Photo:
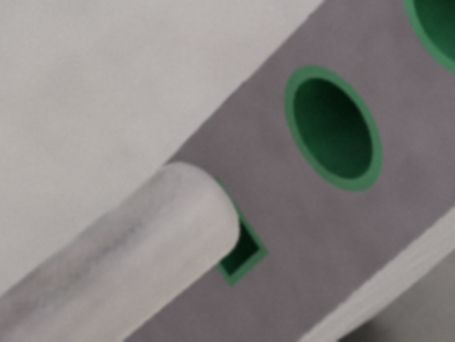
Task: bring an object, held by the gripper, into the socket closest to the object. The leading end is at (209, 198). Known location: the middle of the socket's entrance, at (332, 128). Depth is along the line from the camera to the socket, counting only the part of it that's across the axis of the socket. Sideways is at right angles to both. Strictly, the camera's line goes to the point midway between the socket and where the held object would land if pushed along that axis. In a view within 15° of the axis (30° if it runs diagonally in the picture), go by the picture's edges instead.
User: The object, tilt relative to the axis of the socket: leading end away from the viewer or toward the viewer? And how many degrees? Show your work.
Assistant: Leading end at (209, 198)
20 mm back along its center line: (101, 285)
If it were straight, that would be at (96, 264)
The difference has a component of 8.9 px away from the viewer
At about 4.01 px/mm, that's 8.9 / 4.01 = 2.2 mm
Its tail end leans asin(2.2 / 20) = 6° that way, so its leading end points toward the viewer
So: toward, 6°

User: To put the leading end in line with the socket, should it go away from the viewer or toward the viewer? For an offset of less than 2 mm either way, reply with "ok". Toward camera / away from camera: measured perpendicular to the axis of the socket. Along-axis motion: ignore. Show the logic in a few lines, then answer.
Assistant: Leading end at (209, 198), socket at (332, 128)
Gap along the axis ≈ 25.9 mm
Pushed straight in, it lands at (346, 118)
Its miss has a component of 16.8 px toward the viewer
Scale that way ≈ 4.22 px/mm
Offset = 16.8 / 4.22 = 4.0 mm
So: away

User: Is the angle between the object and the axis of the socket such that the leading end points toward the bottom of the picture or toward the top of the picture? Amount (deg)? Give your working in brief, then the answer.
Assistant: Leading end at (209, 198)
20 mm back along its center line: (101, 285)
If it were straight, that would be at (96, 264)
The difference has a component of 20.8 px toward the bottom of the picture
At about 7.71 px/mm, that's 20.8 / 7.71 = 2.7 mm
Its tail end leans asin(2.7 / 20) = 8° that way, so its leading end points toward the top of the picture
So: up, 8°
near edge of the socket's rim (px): (360, 112)
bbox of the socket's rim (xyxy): [293, 78, 372, 178]
